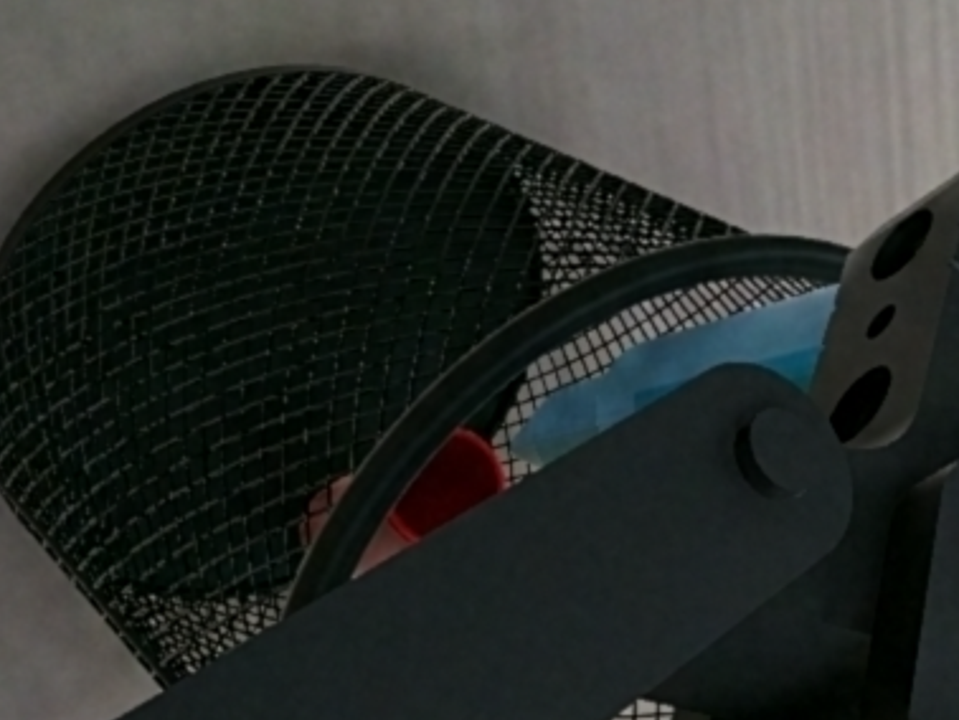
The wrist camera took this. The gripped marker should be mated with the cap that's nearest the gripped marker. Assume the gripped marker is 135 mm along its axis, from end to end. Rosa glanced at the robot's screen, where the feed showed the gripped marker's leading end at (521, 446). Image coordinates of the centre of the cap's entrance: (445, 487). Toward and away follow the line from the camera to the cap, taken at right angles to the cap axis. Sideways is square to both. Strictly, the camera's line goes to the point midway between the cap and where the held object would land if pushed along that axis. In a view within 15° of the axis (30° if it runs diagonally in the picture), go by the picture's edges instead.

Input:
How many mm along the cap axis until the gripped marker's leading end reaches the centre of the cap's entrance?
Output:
28.4 mm
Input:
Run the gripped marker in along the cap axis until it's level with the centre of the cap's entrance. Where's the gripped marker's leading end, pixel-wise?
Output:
(444, 481)
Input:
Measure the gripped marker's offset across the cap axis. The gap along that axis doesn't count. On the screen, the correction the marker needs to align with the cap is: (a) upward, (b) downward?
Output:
(b) downward
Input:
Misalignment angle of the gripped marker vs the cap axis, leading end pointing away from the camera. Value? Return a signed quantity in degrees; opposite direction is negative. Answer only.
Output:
-3
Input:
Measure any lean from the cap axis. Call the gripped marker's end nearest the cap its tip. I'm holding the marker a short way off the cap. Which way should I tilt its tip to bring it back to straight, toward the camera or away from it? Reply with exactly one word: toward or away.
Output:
away
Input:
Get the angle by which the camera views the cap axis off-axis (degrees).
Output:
20 deg
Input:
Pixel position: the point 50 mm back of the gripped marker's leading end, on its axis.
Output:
(734, 397)
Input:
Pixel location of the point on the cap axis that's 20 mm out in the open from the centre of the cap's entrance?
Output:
(498, 464)
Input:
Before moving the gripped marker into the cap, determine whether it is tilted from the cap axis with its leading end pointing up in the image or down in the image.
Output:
up
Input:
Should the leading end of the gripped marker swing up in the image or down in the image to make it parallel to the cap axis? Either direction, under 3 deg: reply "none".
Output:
down
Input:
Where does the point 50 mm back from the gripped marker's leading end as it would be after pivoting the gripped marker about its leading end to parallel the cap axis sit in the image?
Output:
(695, 367)
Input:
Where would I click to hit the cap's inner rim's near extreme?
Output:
(395, 510)
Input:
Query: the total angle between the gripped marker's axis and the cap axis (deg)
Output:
6 deg
